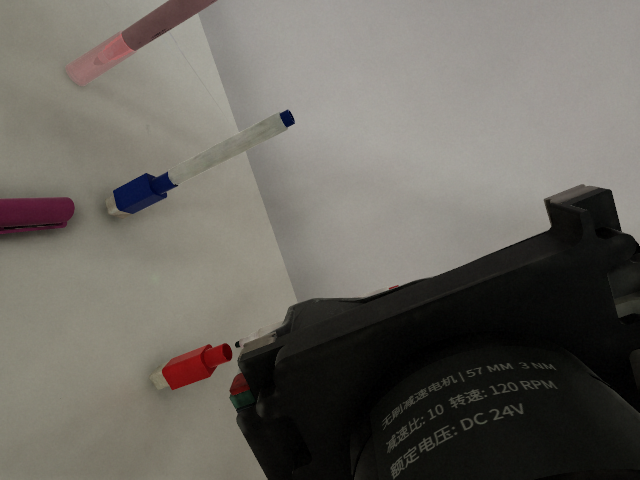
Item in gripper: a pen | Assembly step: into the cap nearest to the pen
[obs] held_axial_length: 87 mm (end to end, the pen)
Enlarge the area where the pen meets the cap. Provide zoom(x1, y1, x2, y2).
zoom(180, 280, 280, 380)
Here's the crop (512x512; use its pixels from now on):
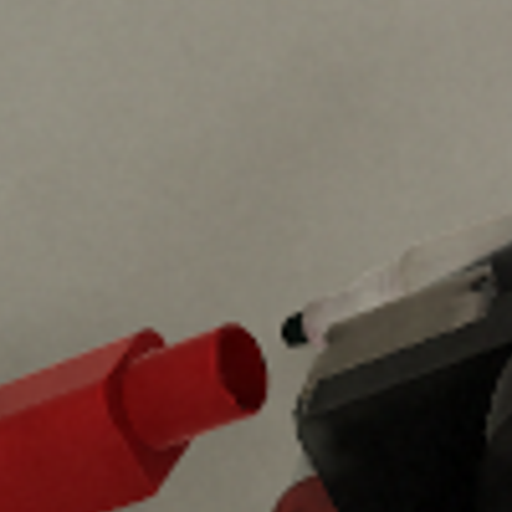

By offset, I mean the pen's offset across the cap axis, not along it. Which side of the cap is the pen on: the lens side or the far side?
the far side

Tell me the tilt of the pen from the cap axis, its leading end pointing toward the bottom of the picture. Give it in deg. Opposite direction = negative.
-2
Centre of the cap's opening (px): (242, 368)
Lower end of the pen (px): (284, 335)
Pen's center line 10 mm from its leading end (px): (372, 307)
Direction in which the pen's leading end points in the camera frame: [-0.91, 0.34, 0.25]
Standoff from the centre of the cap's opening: 2 mm
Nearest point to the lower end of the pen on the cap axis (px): (257, 363)
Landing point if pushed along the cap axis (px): (269, 340)
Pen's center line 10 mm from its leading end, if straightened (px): (371, 302)
